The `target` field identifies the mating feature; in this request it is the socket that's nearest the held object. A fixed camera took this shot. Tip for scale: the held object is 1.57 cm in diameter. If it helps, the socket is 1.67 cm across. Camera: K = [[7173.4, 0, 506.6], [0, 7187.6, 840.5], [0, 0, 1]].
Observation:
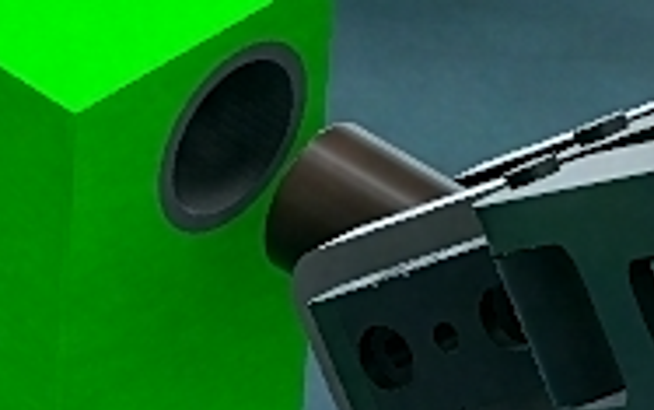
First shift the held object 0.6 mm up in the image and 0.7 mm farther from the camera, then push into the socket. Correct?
Not yet. That move goes the wrong way. Tilt the held object's back end 2° down in the image and 4° closer to the camera, pivoting on its leading end. Shift the held object 0.6 mm up in the image and 0.7 mm closer to the camera. Then push it straight in.
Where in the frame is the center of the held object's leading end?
(314, 195)
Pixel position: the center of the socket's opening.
(233, 137)
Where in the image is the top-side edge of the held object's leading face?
(354, 123)
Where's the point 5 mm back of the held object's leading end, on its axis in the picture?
(354, 218)
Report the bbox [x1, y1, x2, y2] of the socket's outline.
[172, 59, 293, 215]
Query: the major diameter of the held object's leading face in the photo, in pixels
165 px
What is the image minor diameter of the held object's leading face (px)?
76 px
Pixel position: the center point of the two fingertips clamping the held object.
(467, 305)
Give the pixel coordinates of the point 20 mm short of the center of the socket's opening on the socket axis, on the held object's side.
(384, 232)
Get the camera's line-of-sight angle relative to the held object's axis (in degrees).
62°
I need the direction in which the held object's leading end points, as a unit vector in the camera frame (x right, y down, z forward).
[-0.79, -0.47, 0.40]
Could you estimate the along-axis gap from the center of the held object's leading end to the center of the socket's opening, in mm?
10.8 mm
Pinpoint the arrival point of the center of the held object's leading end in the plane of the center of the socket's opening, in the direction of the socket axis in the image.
(233, 144)
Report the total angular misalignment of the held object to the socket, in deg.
4°
